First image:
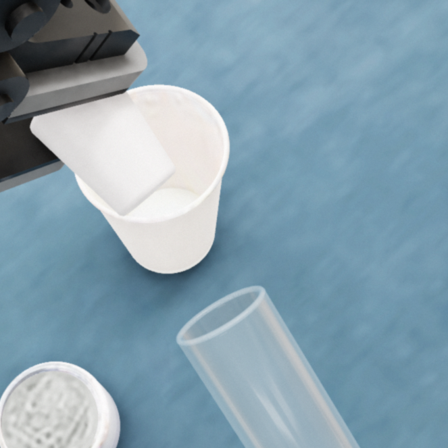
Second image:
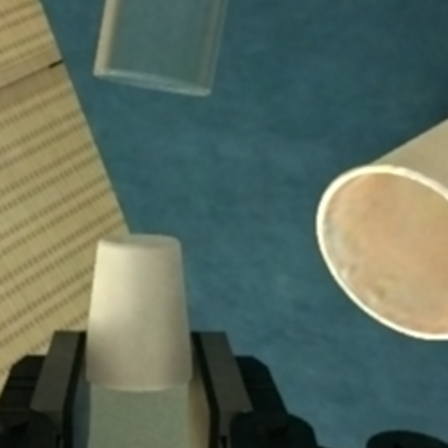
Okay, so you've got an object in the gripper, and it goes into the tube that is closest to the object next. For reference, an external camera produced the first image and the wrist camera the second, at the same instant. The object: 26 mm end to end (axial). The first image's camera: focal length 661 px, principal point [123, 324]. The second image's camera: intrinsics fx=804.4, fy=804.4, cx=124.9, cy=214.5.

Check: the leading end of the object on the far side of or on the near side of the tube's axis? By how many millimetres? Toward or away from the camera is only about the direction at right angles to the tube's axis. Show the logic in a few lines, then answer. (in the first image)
The first image: leading end at [149, 194], tube at [218, 313]
The second image: leading end at [139, 238], tube at [151, 85]
Let g be the gap along the axis, d the offset away from the first image's camera, and s the offset to the right in the first image
s ≈ 0.9 mm
In the first image it looks 28.5 mm out along the axis: 0.97 g + 0.25 d = 28.5
In the second image it looks 2.7 mm across the axis (right is positive): 0.6 d - 0.8 s = 2.7
Solving: g = 27.9 mm, d = 5.7 mm
Final answer: Far side, 5.7 mm
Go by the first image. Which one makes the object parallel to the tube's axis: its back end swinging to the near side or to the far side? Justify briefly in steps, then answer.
If it were straight, the object would be seen about 87° from end-on
It's seen about 93° from end-on
Its back end leans 93 - 87 = 6° to the far side, so its leading end points to the near side
Final answer: Near side
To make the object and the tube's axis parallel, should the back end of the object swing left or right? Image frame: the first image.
Right
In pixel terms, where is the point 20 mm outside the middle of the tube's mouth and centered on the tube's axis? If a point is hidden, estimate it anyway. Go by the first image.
[167, 231]
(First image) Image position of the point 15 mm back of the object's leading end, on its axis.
[102, 137]
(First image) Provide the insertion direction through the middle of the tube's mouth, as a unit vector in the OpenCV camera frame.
[0.54, 0.82, 0.19]
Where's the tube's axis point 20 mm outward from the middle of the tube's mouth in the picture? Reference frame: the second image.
[132, 196]
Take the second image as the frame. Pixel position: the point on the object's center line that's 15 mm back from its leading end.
[138, 317]
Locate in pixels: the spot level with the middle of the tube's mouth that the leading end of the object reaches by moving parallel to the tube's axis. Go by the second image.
[166, 89]
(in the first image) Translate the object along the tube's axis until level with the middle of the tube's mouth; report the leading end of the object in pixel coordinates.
[218, 305]
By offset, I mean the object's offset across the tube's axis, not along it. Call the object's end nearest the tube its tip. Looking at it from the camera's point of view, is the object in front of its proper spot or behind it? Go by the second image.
behind
